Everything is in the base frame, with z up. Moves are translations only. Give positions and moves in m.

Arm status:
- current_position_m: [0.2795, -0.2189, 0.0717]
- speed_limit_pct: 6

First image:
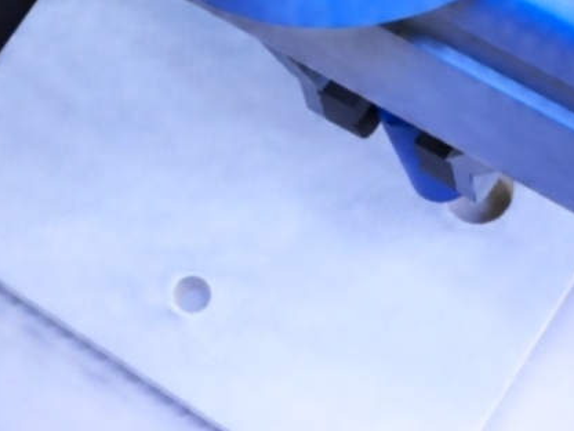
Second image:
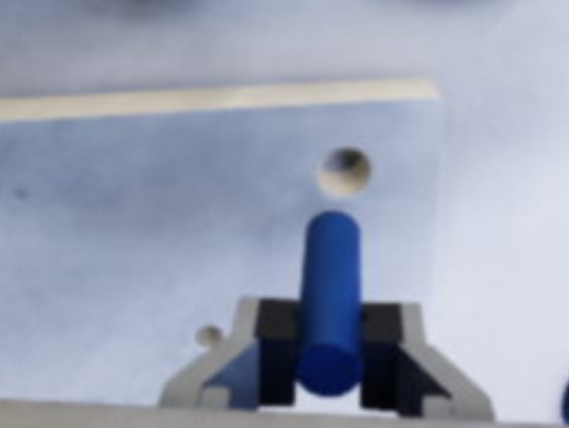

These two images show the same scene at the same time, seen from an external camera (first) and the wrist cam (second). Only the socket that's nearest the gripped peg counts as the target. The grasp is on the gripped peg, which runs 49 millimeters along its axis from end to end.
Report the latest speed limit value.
6%

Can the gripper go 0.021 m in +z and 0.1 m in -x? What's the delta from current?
[-0.1000, 0.0000, 0.0210]

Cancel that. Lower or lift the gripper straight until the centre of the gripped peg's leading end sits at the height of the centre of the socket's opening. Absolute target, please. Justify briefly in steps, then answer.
Now at [0.2795, -0.2189, 0.0717]
Move by [0.0000, 0.0000, -0.0216]
x: 0.2795 + 0.0000 = 0.2795
y: -0.2189 + 0.0000 = -0.2189
z: 0.0717 - 0.0216 = 0.0501
Final answer: [0.2795, -0.2189, 0.0501]
